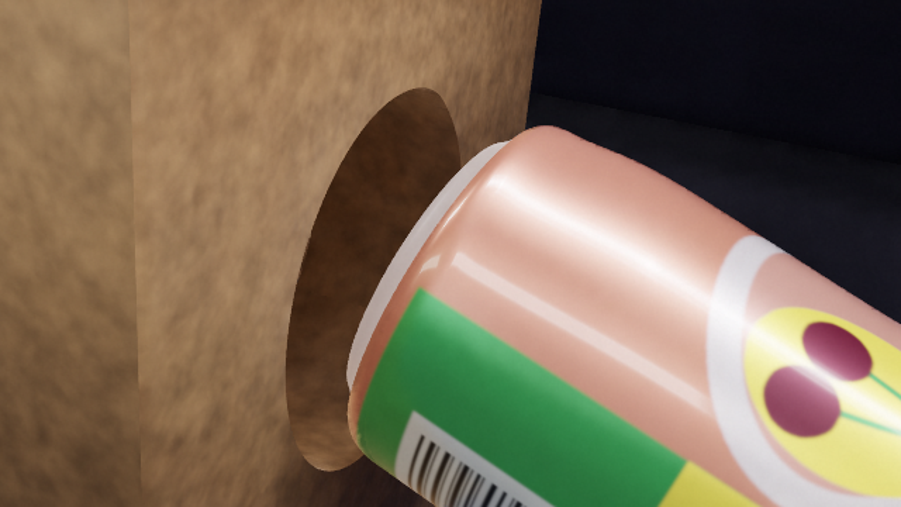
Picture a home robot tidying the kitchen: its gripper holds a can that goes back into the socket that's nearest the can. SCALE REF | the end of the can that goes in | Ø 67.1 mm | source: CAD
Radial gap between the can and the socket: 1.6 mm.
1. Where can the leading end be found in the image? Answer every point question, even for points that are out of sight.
(434, 267)
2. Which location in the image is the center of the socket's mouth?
(387, 280)
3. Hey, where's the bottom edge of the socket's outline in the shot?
(337, 470)
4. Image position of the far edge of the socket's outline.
(446, 293)
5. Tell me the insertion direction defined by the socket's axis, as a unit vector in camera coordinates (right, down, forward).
[-0.92, -0.23, 0.32]
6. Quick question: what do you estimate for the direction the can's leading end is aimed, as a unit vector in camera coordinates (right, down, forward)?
[-0.82, -0.52, 0.24]
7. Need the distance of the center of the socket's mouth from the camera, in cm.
18.2 cm
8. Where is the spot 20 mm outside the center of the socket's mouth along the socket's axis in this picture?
(490, 307)
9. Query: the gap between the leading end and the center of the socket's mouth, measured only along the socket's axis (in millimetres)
9 mm
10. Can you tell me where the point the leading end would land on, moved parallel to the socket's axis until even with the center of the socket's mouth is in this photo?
(389, 256)
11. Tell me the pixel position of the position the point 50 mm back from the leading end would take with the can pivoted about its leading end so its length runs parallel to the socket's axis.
(718, 340)
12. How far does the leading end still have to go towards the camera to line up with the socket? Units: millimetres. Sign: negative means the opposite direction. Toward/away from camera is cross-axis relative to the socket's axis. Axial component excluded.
-2
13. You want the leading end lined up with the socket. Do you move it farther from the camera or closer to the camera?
farther
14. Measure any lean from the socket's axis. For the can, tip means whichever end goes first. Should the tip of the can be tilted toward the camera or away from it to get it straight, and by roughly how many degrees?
Away from the camera, 5°
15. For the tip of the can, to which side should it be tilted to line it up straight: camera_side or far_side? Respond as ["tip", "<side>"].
["tip", "far_side"]
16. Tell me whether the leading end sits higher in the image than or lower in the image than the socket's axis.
higher
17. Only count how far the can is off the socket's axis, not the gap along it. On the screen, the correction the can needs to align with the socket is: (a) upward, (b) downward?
(b) downward
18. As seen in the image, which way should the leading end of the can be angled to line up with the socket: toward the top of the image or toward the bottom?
bottom
